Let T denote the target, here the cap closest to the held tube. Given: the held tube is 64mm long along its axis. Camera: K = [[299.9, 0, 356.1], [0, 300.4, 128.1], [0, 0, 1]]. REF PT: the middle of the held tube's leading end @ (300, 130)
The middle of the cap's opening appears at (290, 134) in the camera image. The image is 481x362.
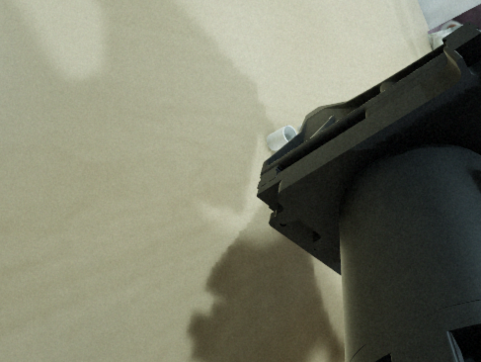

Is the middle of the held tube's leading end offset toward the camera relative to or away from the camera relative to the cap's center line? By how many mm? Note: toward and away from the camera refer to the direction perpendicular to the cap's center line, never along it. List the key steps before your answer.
Leading end at (300, 130), cap at (290, 134)
Gap along the axis ≈ 15.5 mm
Pushed straight in, it lands at (284, 137)
Its miss has a component of 6.2 px toward the camera
Scale that way ≈ 0.9 px/mm
Offset = 6.2 / 0.9 = 6.9 mm
So: 6.9 mm toward
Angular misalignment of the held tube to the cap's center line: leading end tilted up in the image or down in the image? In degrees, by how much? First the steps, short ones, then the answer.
Leading end at (300, 130)
10 mm back along its center line: (310, 127)
If it were straight, that would be at (311, 125)
The difference has a component of 1.7 px down in the image
At about 1.47 px/mm, that's 1.7 / 1.47 = 1.2 mm
Its tail end leans asin(1.2 / 10) = 7° that way, so its leading end points up in the image
So: 7° up
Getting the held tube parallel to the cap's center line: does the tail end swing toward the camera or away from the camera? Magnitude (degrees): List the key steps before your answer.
Leading end at (300, 130)
10 mm back along its center line: (310, 127)
If it were straight, that would be at (311, 125)
The difference has a component of 0.8 px toward the camera
At about 0.86 px/mm, that's 0.8 / 0.86 = 0.9 mm
Its tail end leans asin(0.9 / 10) = 5° that way, so its leading end points away from the camera
So: 5° away
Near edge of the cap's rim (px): (285, 136)
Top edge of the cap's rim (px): (286, 126)
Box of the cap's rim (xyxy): [284, 126, 296, 142]
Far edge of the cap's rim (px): (295, 132)
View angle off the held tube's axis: 47°
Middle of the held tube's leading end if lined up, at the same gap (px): (305, 127)
